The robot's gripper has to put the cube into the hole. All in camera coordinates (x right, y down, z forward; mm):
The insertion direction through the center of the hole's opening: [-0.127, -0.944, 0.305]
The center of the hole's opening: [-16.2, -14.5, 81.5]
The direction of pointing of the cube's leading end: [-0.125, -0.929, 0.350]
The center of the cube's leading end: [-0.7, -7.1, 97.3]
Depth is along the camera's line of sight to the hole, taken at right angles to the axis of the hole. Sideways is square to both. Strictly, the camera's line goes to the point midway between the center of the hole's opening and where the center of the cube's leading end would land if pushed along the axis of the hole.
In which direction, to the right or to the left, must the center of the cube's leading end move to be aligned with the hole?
left
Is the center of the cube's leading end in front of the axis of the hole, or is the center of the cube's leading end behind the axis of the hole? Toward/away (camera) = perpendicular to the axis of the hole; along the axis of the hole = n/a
behind
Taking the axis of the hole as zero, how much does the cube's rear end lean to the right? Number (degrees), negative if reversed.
-0.2
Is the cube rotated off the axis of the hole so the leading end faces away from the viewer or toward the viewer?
away
